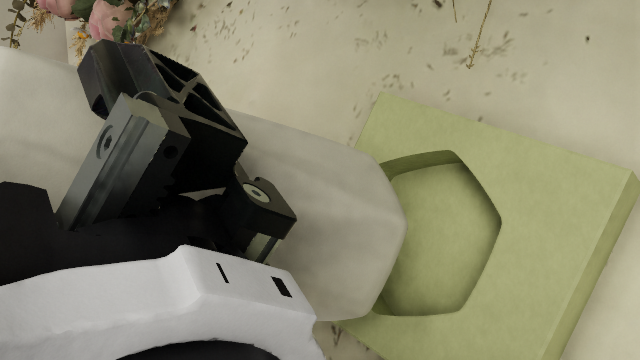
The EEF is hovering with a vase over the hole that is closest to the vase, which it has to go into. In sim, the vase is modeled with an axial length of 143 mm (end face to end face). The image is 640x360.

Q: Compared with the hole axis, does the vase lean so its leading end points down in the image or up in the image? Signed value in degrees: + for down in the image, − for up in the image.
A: 0
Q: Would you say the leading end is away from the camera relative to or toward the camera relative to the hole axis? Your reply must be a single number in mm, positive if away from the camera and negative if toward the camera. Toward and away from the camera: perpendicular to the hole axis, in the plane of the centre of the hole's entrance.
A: 22
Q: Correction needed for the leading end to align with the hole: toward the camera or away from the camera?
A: toward
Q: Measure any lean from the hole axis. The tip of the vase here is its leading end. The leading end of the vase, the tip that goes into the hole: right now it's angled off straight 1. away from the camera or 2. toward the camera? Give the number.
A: 2
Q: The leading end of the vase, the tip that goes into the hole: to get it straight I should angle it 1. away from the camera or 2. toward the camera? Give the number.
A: 1
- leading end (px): [336, 238]
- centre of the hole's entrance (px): [412, 232]
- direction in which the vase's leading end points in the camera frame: [0.69, 0.28, 0.67]
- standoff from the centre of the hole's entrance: 20 mm
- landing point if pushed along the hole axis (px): [362, 246]
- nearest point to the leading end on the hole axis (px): [389, 222]
